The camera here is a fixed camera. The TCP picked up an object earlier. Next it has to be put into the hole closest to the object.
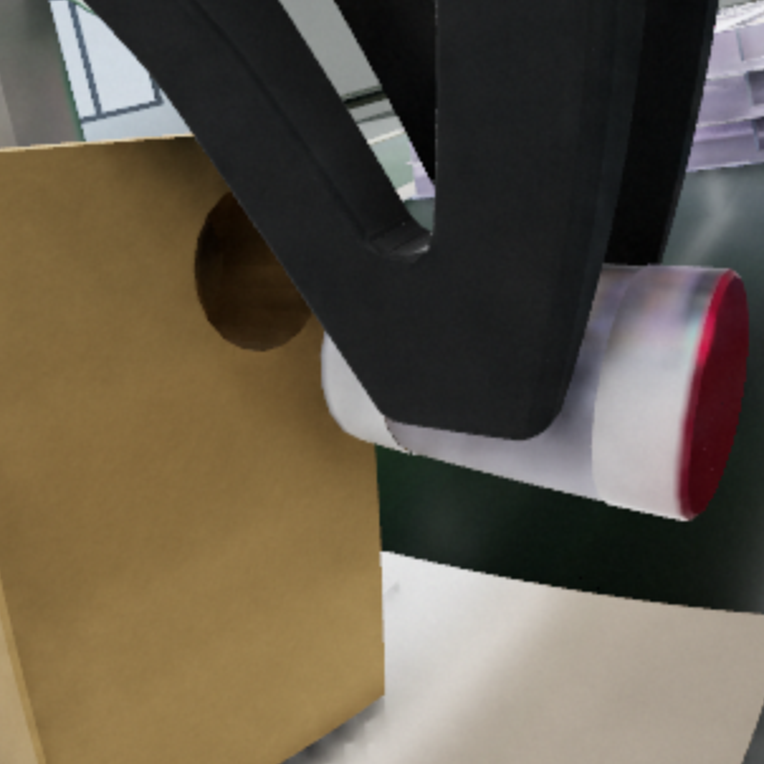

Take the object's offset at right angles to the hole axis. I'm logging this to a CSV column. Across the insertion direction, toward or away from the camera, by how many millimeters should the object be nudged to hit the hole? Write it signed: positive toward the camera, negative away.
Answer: 1.2

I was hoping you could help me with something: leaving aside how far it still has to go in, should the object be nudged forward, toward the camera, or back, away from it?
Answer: forward

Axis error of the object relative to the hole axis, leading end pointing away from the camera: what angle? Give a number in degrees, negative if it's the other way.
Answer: -3

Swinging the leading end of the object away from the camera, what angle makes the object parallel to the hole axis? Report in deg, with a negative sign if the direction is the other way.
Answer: 3

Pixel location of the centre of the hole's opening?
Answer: [263, 266]

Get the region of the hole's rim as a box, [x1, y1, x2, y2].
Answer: [193, 181, 324, 351]

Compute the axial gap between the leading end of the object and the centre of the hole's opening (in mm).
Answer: 17.2 mm

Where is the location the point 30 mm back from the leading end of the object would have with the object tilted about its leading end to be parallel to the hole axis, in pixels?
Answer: [675, 362]

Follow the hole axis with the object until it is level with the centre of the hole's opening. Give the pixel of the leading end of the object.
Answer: [267, 333]
